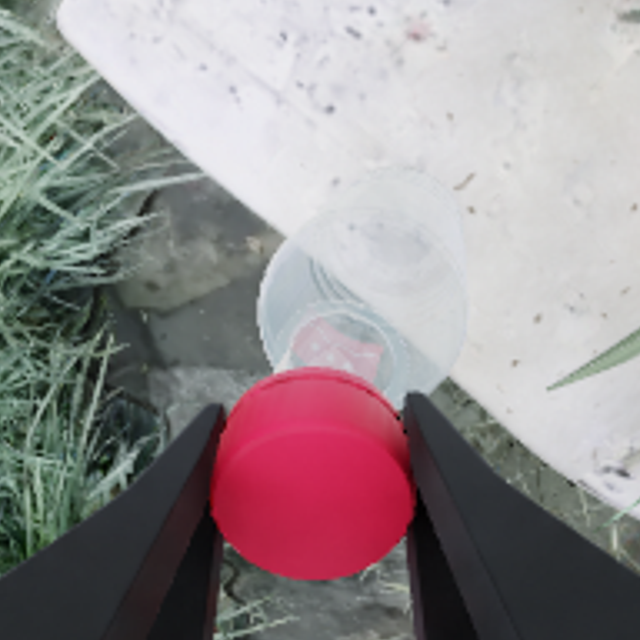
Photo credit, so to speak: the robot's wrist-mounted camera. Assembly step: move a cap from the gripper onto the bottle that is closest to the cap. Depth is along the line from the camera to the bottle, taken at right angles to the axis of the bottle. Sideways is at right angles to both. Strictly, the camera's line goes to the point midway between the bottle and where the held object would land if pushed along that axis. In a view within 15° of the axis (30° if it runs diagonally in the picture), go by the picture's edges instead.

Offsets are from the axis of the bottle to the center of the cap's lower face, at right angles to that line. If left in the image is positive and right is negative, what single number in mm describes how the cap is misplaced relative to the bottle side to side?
-2 mm

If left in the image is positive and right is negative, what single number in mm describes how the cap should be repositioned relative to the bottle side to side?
+2 mm

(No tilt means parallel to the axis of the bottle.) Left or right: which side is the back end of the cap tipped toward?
Right

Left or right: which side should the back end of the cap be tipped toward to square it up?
Left

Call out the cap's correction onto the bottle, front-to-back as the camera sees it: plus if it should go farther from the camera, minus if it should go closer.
+5 mm
